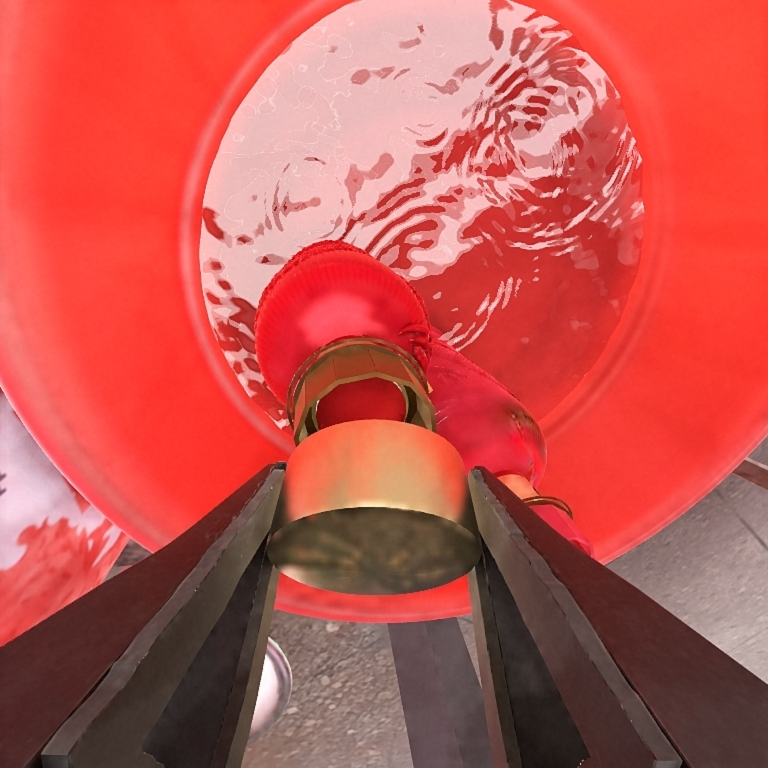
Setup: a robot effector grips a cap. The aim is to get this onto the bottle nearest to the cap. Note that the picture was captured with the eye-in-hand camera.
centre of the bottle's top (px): [368, 438]
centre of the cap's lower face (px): [376, 476]
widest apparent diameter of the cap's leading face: 177 px
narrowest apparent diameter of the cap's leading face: 100 px
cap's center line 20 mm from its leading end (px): [374, 551]
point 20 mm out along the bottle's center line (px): [380, 485]
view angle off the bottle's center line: 35.7°
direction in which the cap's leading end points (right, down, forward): [0.00, -0.68, 0.73]
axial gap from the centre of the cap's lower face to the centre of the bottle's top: 10 mm
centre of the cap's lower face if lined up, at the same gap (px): [374, 460]
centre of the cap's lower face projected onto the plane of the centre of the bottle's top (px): [370, 453]
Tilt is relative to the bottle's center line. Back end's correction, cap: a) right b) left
a
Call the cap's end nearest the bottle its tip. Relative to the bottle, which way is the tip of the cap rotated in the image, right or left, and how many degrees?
Right, 12.7 degrees
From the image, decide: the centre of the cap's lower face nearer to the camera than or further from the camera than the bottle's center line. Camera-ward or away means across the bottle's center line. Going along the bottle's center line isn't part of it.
further
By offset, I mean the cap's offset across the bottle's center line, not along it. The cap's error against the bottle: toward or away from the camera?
Away
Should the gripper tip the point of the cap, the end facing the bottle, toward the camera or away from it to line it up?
Away from it
